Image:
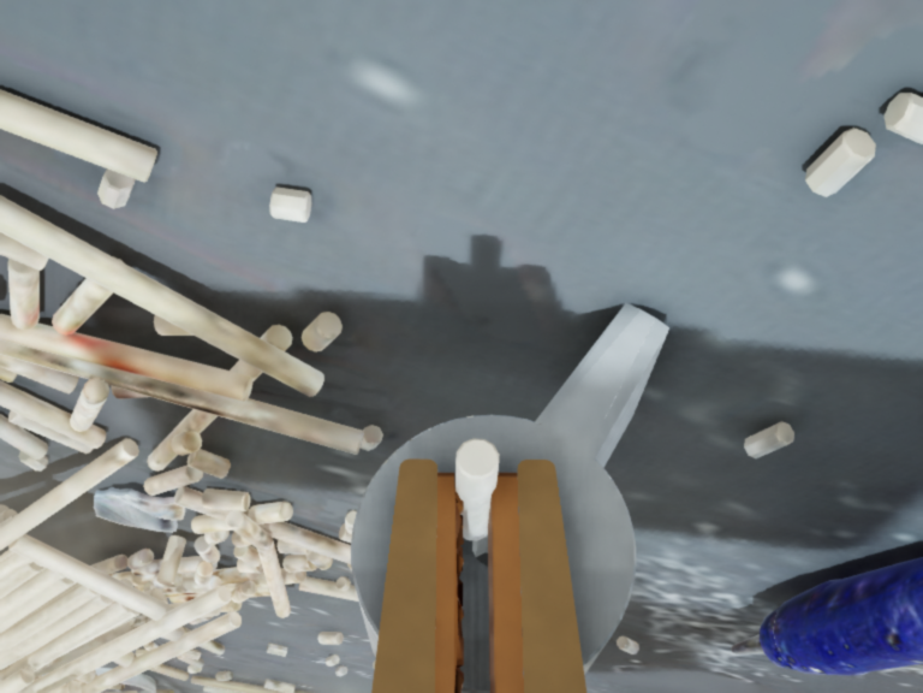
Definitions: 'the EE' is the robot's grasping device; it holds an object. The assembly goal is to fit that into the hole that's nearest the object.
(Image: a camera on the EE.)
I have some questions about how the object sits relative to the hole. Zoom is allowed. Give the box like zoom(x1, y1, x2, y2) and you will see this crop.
zoom(390, 420, 550, 580)
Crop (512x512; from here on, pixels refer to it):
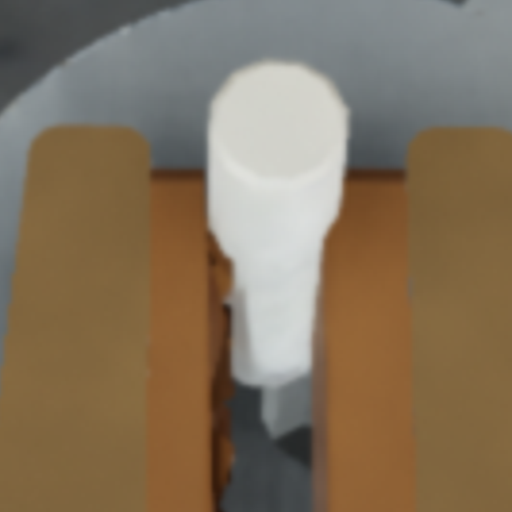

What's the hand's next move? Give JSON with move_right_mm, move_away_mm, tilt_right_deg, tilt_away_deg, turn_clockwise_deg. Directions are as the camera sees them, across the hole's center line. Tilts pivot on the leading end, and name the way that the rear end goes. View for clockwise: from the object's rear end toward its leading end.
{"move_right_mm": 3.1, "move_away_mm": 0.8, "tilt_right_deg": 1, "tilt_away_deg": 0, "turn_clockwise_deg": 0}
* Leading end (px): (264, 331)
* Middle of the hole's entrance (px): (331, 402)
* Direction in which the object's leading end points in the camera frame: [-0.01, 0.44, 0.90]
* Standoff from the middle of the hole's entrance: 11.2 mm
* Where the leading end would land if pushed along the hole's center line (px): (257, 409)
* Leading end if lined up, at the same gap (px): (344, 324)
